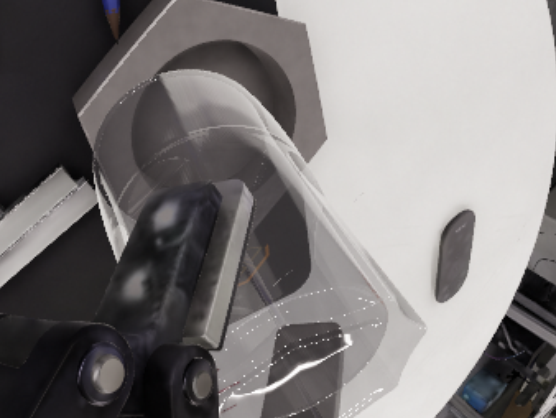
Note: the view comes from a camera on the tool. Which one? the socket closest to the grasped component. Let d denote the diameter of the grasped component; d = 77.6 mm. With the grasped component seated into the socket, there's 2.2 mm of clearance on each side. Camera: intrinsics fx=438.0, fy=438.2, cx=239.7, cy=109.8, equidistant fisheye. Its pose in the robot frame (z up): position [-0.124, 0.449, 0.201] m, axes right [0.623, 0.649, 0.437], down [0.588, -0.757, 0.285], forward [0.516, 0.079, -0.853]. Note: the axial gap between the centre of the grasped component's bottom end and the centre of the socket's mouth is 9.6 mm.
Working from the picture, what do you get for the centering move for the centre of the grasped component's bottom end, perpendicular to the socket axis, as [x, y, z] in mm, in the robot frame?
[10.0, 18.9, 0.0]
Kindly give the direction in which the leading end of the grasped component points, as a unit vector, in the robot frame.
[0.04, 0.12, -0.99]
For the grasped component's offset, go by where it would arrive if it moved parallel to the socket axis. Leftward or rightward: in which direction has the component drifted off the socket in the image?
Leftward
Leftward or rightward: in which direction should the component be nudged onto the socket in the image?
Rightward
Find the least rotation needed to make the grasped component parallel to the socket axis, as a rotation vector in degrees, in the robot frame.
[-7, 3, 0]
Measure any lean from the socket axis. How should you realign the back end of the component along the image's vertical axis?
Tilt it up
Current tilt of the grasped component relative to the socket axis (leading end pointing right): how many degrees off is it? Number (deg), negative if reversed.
7
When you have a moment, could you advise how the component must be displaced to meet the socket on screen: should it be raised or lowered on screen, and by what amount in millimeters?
Raised, 5.9 mm
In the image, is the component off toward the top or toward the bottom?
Bottom
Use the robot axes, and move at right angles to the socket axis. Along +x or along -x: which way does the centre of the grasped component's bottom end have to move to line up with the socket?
+x
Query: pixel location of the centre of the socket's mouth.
(219,129)
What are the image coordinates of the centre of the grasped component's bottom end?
(184,157)
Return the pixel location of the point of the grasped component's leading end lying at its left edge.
(93,168)
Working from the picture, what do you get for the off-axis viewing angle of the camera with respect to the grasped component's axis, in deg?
29
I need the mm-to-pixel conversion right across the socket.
2.0
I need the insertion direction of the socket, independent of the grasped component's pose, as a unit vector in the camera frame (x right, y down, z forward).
[-0.44, -0.29, 0.85]
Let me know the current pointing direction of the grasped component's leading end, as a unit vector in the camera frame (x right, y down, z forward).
[-0.33, -0.35, 0.88]
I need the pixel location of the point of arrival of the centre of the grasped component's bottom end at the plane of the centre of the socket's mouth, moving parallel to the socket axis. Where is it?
(177,149)
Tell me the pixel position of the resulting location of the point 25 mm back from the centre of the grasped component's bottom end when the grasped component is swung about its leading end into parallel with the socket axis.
(206,182)
